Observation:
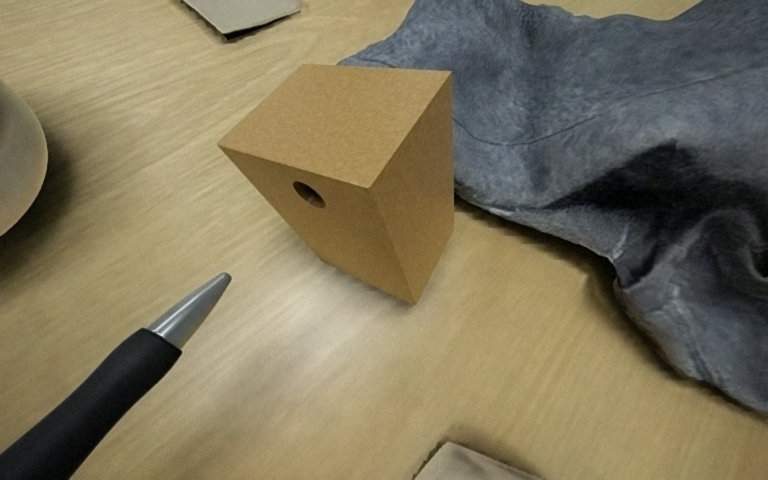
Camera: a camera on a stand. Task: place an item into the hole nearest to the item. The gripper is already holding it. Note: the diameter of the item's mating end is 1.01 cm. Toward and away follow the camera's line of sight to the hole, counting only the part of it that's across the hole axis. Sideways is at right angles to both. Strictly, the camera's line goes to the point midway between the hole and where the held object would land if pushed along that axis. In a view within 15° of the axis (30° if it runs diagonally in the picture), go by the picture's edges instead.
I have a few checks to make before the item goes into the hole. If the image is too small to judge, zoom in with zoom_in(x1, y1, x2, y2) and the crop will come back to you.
zoom_in(10, 50, 400, 440)
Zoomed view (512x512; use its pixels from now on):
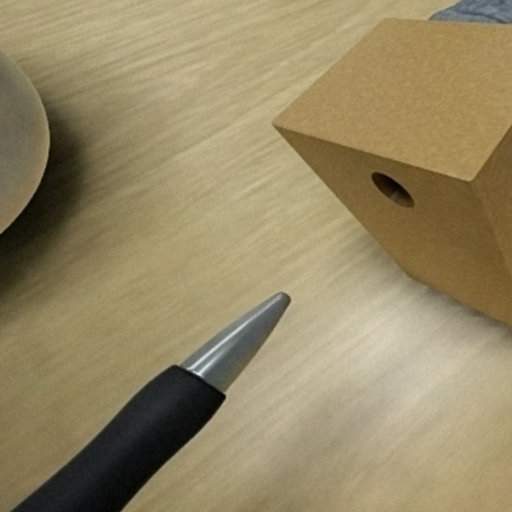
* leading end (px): (286, 295)
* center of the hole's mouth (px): (392, 190)
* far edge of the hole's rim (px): (387, 197)
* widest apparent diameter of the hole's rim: 53 px
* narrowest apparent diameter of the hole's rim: 18 px
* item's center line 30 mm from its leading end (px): (117, 463)
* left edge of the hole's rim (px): (371, 173)
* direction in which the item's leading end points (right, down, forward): [0.41, -0.68, 0.61]
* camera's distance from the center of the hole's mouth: 8.2 cm
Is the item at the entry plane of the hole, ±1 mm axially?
no
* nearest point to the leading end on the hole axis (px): (301, 304)
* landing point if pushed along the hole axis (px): (381, 182)
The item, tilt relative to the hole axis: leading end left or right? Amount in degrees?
right, 5 deg
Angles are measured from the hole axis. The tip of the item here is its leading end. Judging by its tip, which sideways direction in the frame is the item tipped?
Right
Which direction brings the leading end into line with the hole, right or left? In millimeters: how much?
right, 3 mm
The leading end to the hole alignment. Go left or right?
right
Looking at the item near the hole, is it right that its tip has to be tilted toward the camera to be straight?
Yes
